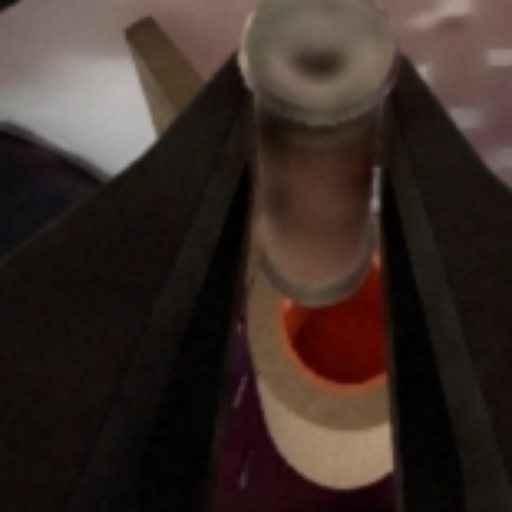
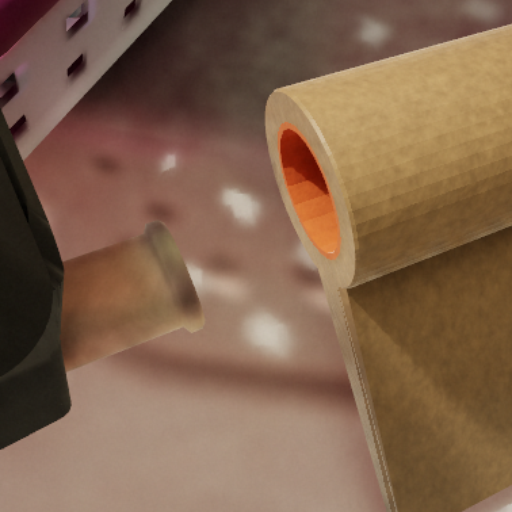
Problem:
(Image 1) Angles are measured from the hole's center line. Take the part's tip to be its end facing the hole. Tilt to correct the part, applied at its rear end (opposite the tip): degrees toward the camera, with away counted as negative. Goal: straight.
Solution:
3°

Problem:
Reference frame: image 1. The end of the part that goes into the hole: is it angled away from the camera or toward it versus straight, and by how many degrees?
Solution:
Toward the camera, 3°

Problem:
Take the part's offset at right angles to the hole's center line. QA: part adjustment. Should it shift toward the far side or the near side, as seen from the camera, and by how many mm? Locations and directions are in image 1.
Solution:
Near side, 2.5 mm

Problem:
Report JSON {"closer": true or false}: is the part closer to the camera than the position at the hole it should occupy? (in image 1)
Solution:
{"closer": false}

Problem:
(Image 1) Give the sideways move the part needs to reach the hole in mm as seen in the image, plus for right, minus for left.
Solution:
+5.2 mm
